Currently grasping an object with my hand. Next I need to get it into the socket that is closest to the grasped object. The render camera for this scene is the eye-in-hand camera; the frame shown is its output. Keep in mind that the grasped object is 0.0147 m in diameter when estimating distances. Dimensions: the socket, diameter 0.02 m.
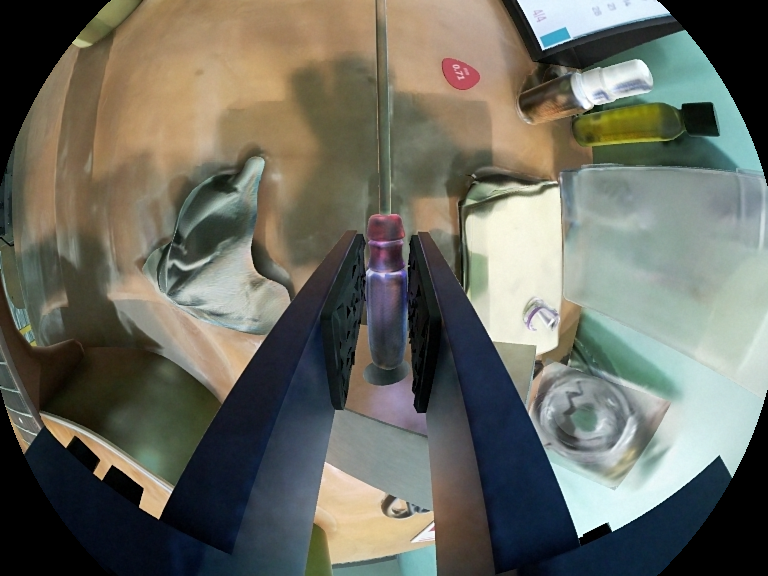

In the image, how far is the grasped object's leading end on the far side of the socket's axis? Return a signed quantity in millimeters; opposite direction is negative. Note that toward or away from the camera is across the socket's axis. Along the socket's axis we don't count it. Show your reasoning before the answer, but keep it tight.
Leading end at (387,362), socket at (386,370)
Gap along the axis ≈ 5.9 mm
Pushed straight in, it lands at (390,373)
Its miss has a component of 3.7 px nearer to the camera
Scale that way ≈ 1.37 px/mm
Offset = 3.7 / 1.37 = 2.7 mm
Final answer: -2.7
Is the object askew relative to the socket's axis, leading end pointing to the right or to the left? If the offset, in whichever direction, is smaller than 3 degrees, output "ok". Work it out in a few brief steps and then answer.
Leading end at (387,362)
50 mm back along its center line: (385,235)
If it were straight, that would be at (363,236)
The difference has a component of 21.4 px to the right
At about 2.99 px/mm, that's 21.4 / 2.99 = 7.2 mm
Its tail end leans asin(7.2 / 50) = 8° that way, so its leading end points to the left
Final answer: left
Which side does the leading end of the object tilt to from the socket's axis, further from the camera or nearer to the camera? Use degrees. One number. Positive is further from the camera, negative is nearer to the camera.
3
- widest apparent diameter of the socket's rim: 48 px
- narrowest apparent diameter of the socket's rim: 27 px
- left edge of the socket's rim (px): (362,375)
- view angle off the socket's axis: 55 degrees
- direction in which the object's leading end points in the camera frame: [0.02, 0.94, 0.35]
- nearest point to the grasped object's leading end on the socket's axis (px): (384,359)
